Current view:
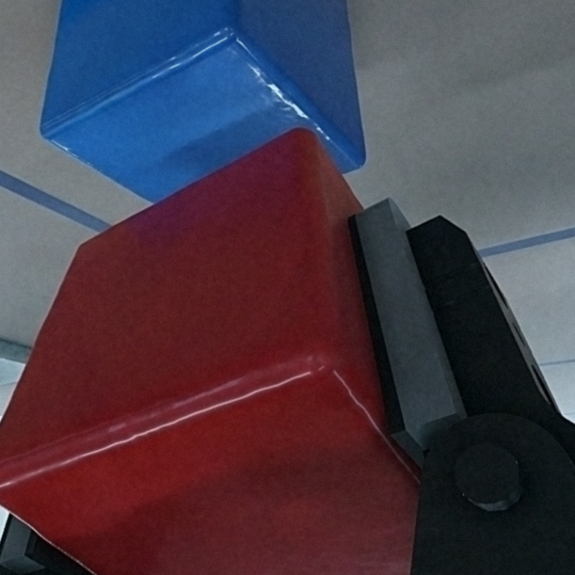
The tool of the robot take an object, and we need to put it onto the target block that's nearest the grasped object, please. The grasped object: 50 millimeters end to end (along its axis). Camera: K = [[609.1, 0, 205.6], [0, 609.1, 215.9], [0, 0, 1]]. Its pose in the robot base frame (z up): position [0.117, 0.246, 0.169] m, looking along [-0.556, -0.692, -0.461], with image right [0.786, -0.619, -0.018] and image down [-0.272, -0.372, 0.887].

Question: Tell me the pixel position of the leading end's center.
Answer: (255, 279)
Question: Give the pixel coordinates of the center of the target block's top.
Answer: (206, 156)
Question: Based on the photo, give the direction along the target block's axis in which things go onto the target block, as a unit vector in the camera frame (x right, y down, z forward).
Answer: [0.02, -0.89, 0.46]
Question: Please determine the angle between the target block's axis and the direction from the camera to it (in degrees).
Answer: 57
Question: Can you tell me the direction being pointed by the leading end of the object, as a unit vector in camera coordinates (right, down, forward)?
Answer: [0.10, -0.56, 0.82]
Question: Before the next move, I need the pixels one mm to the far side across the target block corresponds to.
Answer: 2.7
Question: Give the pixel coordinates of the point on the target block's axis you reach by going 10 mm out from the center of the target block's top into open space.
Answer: (205, 199)
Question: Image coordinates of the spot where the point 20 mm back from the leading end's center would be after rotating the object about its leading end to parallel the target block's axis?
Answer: (257, 387)
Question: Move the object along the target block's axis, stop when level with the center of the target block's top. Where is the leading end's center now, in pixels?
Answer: (253, 162)
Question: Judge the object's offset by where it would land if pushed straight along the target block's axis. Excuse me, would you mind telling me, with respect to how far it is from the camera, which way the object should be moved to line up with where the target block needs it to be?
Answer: Nearer the camera
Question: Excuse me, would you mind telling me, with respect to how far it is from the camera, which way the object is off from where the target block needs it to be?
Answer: Too far from the camera
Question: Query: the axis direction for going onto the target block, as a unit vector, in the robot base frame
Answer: [0.00, 0.00, -1.00]
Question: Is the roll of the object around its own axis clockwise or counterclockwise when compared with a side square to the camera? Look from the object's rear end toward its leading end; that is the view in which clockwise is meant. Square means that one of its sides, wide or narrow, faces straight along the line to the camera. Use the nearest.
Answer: counterclockwise
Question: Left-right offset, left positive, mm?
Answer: -9.6 mm
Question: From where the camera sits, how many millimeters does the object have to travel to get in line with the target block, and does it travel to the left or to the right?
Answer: 9.6 mm, to the left
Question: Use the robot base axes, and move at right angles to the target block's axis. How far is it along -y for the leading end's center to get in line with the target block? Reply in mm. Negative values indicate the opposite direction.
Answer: -7.5
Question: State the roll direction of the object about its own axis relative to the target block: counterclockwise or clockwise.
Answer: clockwise
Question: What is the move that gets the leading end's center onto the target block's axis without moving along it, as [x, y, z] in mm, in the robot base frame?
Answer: [-6.5, 7.5, 0.0]
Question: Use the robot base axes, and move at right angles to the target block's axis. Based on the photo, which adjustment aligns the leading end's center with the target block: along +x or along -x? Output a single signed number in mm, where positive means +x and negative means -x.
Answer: -6.5
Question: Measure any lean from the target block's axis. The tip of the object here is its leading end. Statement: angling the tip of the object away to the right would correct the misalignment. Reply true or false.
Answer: false
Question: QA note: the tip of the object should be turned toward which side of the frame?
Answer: Left
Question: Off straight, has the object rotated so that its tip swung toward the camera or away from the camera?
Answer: Away from the camera
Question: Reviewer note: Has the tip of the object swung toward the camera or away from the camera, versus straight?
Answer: The tip has swung 28° away from the camera.
